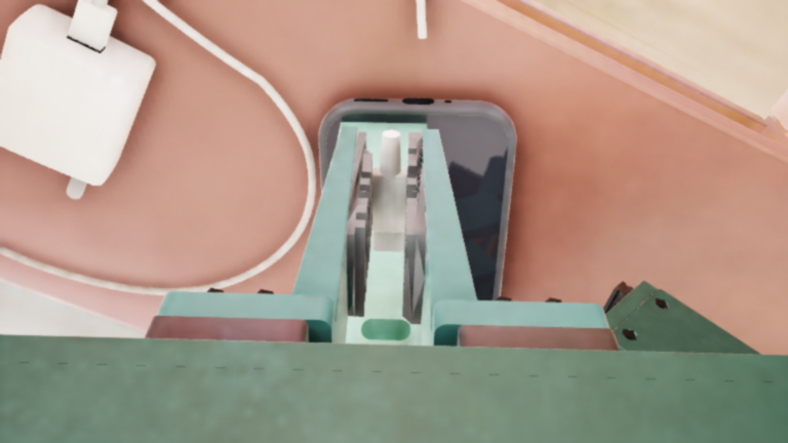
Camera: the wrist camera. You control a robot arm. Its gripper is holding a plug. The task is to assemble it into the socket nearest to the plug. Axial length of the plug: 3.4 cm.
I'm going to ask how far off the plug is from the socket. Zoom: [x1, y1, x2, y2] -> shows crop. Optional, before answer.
[260, 60, 590, 390]
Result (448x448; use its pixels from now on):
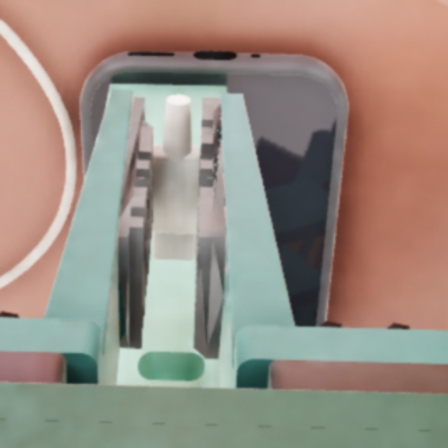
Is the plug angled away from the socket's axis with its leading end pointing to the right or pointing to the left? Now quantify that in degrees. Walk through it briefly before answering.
Leading end at [173, 257]
30 mm back along its center line: [178, 120]
If it were straight, that would be at [174, 125]
The difference has a component of 3.7 px to the right
At about 5.49 px/mm, that's 3.7 / 5.49 = 0.7 mm
Its rear end leans asin(0.7 / 30) = 1° that way, so its leading end points to the left
Answer: Left, 1°
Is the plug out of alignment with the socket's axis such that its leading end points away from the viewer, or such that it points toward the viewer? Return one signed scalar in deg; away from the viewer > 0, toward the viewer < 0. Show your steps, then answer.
If it were straight, the plug would be seen about 53° from end-on
It's seen about 56° from end-on
Its rear end leans 56 - 53 = 3° away from the viewer, so its leading end points toward the viewer
Answer: -3
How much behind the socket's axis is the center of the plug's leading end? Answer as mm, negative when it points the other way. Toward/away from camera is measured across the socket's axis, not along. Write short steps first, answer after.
Leading end at [173, 257], socket at [171, 365]
Gap along the axis ≈ 21.1 mm
Pushed straight in, it lands at [173, 337]
Its miss has a component of 28.2 px away from the viewer
Scale that way ≈ 3.31 px/mm
Offset = 28.2 / 3.31 = 8.5 mm
Answer: 8.5
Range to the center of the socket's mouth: 21.4 cm
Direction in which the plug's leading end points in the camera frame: [-0.03, 0.85, 0.53]
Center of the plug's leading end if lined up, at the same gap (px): [171, 284]
